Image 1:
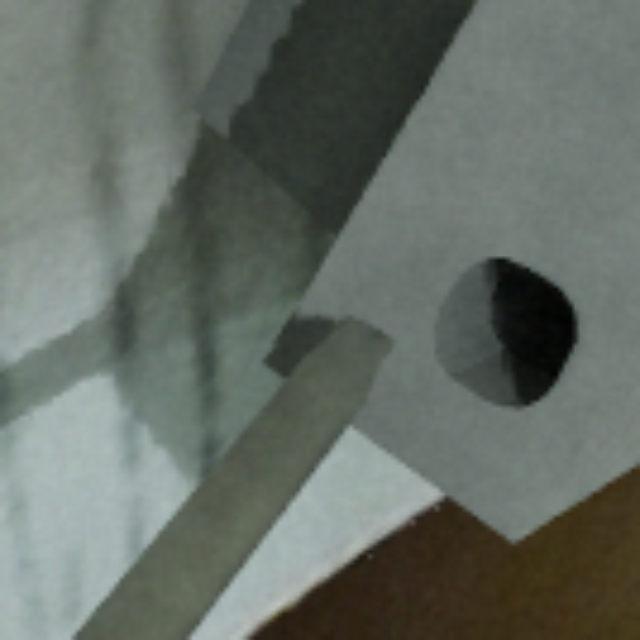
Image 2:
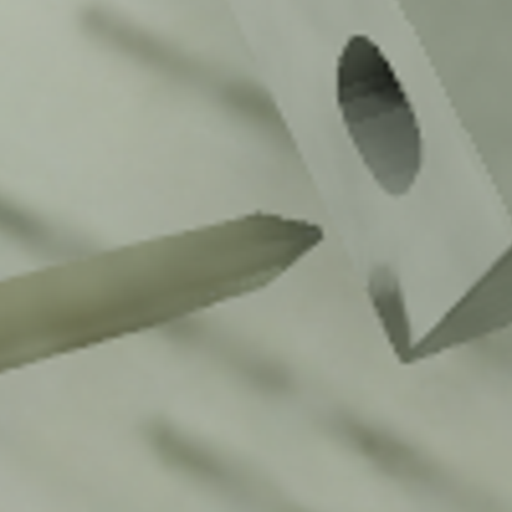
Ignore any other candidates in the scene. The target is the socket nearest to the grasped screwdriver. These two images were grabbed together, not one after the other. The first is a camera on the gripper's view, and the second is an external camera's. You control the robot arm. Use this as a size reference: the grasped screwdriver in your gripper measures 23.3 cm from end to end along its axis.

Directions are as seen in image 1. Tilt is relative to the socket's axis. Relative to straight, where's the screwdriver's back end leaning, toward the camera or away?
It's leaning toward the camera.
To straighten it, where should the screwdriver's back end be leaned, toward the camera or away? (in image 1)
It should be leaned away from the camera.
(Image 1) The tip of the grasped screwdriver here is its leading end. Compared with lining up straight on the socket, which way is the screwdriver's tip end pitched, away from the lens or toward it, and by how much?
Away from the lens, 6°
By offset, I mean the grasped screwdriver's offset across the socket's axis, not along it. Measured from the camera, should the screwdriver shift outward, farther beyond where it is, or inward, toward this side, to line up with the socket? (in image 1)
Inward
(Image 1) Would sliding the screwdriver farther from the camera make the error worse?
Yes
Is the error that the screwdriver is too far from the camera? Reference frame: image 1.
Yes
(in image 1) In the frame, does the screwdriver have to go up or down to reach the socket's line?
It has to go down in the frame.
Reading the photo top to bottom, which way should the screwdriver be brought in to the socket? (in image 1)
Toward the bottom
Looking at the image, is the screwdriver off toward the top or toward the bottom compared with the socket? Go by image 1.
It's off toward the top of the image.
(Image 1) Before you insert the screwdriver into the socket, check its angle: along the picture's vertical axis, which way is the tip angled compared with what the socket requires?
Up
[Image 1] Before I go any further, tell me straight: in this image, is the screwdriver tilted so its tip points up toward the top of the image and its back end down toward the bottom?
Yes
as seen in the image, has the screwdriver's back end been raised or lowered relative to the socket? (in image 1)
it's been lowered.
